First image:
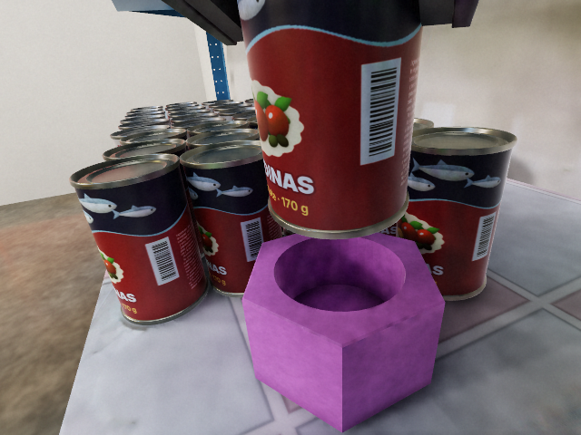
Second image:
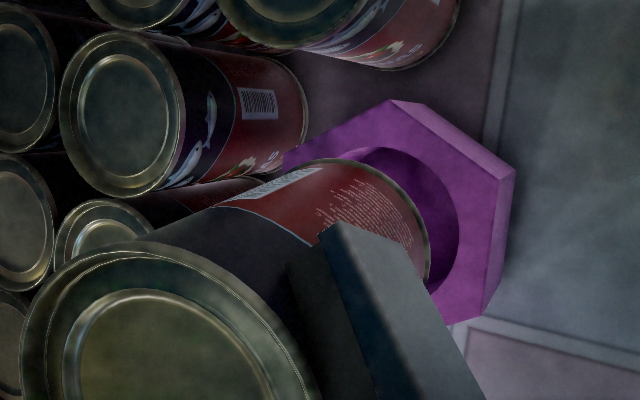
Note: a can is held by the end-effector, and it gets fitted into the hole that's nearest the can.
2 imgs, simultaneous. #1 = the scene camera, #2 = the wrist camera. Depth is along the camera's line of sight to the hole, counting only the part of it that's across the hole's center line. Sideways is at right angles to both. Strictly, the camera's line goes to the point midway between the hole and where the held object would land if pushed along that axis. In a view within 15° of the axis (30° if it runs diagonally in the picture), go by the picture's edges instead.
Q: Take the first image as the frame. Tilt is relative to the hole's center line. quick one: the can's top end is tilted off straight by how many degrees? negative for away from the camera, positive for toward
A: +7°
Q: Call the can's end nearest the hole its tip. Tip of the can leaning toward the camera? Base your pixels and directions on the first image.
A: No
